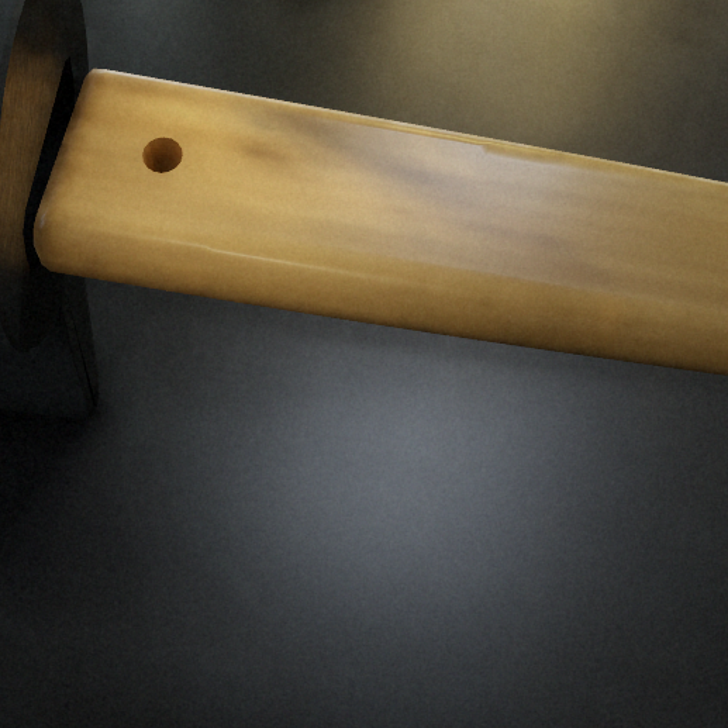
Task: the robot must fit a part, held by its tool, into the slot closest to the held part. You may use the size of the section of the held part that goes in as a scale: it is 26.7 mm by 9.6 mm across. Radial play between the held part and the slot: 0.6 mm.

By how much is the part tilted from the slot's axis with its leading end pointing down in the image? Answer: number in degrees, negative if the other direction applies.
-2
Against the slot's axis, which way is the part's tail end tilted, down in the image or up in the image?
Down
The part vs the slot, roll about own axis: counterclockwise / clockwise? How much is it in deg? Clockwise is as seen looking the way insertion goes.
0 deg
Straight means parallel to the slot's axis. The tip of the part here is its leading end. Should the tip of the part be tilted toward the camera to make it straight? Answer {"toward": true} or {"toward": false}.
{"toward": true}
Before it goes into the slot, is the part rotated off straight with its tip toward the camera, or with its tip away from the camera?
It's rotated with its tip away from the camera.
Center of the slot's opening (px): (51, 164)
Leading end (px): (60, 165)
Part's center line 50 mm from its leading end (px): (480, 226)
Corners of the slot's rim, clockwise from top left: (69, 46), (77, 109), (34, 284), (19, 232)
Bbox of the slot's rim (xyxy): [19, 46, 77, 284]
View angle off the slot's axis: 77 deg
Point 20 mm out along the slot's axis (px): (215, 182)
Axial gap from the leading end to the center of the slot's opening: 1.1 mm
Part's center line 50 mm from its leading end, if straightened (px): (474, 212)
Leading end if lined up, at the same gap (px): (60, 165)
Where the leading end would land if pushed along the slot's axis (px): (51, 164)
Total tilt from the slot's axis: 5 deg
